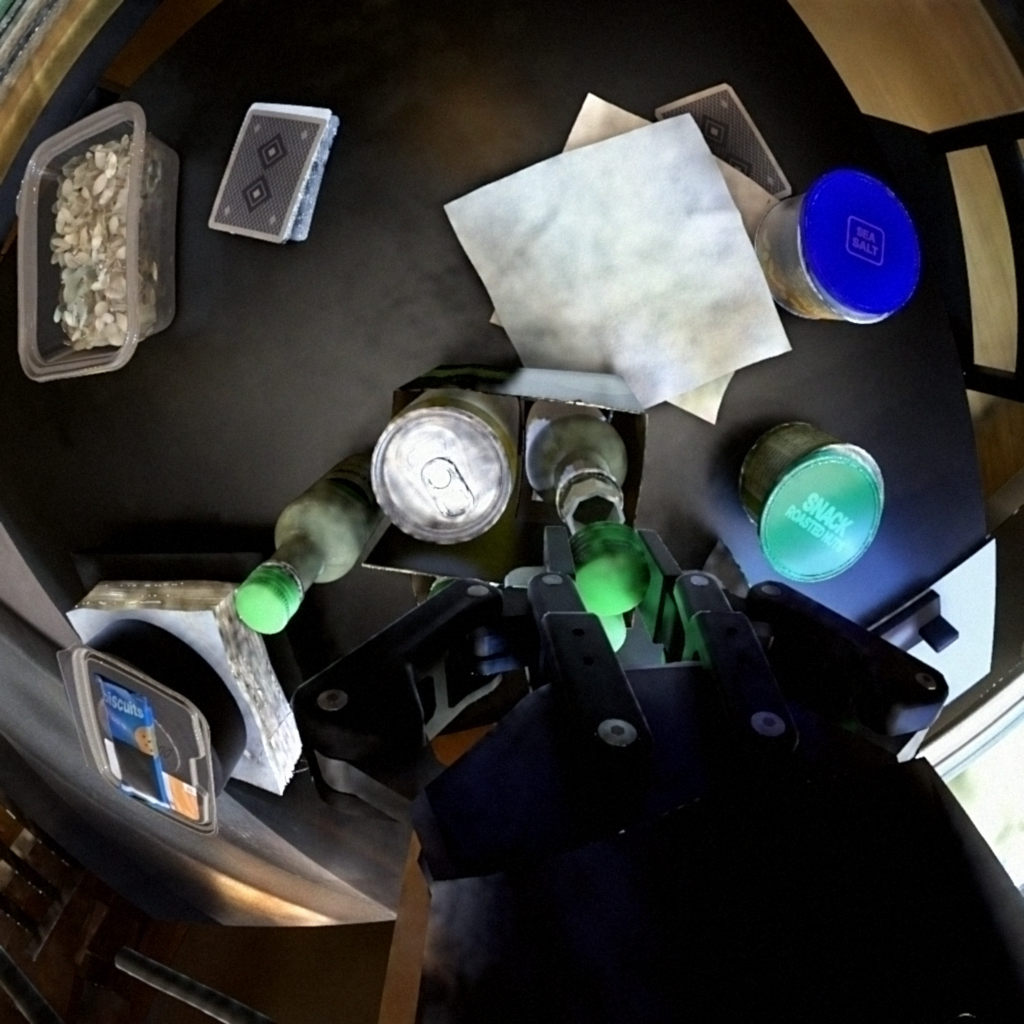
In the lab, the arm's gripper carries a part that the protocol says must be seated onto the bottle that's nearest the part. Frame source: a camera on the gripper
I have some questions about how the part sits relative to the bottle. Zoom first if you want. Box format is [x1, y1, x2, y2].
[510, 470, 680, 640]
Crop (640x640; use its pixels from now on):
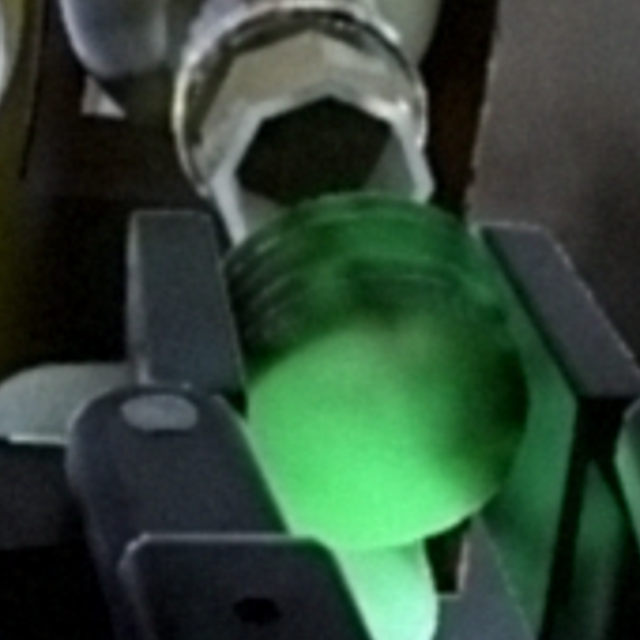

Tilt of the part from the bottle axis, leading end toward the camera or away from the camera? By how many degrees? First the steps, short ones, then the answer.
Leading end at (349, 307)
10 mm back along its center line: (364, 383)
If it were straight, that would be at (365, 362)
The difference has a component of 20.8 px away from the camera
At about 10.84 px/mm, that's 20.8 / 10.84 = 1.9 mm
Its back end leans asin(1.9 / 10) = 11° that way, so its leading end points toward the camera
So: 11° toward

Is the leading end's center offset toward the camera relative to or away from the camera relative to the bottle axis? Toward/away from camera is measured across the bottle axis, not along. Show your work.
Leading end at (349, 307), bottle at (322, 186)
Gap along the axis ≈ 17.9 mm
Pushed straight on, it lands at (322, 223)
Its miss has a component of 34.8 px away from the camera
Scale that way ≈ 9.85 px/mm
Offset = 34.8 / 9.85 = 3.5 mm
So: Away
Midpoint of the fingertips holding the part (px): (331, 312)
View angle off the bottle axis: 24°
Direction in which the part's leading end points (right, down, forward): [0.02, -0.55, 0.84]
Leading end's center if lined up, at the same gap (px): (349, 268)
